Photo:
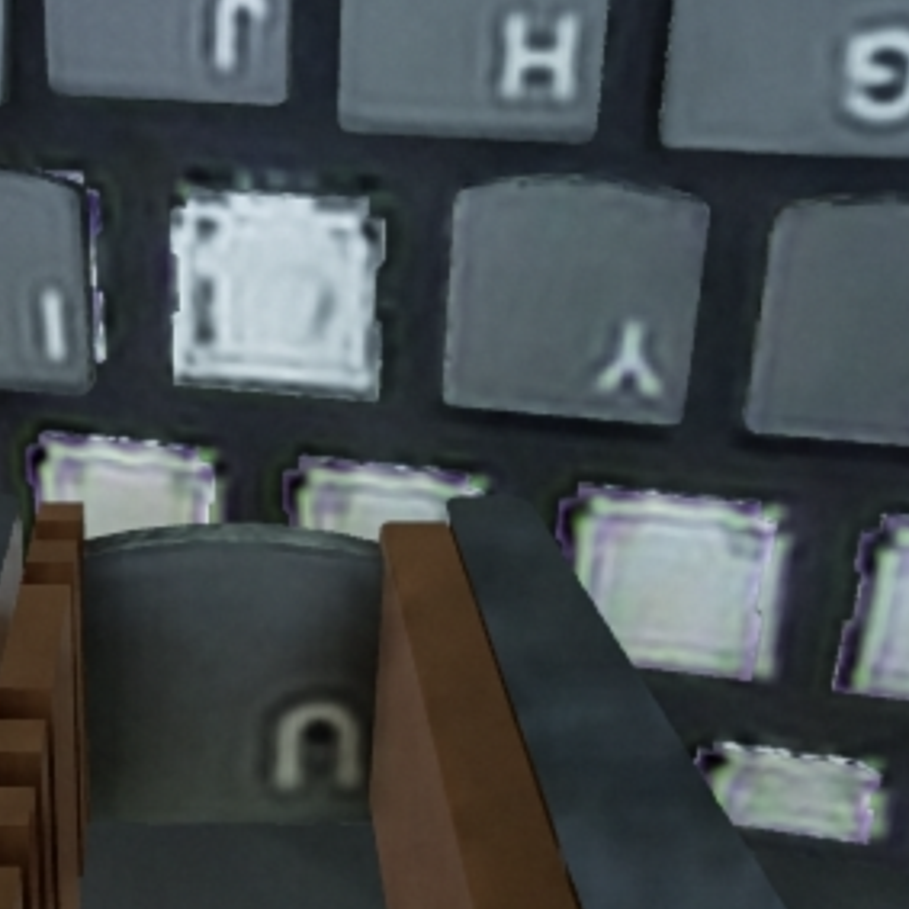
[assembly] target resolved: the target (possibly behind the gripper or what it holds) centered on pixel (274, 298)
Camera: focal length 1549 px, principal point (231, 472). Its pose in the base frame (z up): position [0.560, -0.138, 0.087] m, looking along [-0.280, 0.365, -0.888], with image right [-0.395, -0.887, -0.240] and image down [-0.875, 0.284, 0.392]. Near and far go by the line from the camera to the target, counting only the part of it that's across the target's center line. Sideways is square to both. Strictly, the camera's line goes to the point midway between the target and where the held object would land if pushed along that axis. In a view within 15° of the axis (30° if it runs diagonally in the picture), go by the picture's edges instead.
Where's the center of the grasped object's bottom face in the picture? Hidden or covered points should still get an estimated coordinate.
(230, 667)

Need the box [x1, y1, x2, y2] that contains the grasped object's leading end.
[64, 521, 402, 801]

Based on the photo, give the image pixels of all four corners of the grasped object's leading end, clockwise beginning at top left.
(64, 521), (402, 524), (382, 801), (72, 799)

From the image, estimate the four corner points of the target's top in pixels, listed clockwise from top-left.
(170, 190), (384, 203), (376, 403), (174, 385)

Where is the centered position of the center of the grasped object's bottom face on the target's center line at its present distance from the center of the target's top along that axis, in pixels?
(121, 507)

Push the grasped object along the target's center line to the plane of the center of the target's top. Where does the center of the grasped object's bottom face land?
(350, 416)

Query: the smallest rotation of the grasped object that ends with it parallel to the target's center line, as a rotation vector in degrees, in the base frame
[-13, 7, 0]

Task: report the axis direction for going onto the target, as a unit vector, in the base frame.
[0.00, 0.00, -1.00]

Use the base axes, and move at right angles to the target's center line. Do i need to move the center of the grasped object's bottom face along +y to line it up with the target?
Yes

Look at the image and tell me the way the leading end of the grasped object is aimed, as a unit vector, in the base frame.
[0.11, 0.23, -0.97]

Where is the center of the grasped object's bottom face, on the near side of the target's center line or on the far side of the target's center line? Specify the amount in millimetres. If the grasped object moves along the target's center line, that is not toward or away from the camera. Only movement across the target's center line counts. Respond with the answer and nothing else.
Far side, 4.5 mm

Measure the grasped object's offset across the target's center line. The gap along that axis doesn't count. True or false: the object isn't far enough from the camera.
False

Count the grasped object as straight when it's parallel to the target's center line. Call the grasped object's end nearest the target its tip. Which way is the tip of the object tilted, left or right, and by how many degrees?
Left, 13 degrees

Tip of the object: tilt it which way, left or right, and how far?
13° to the right
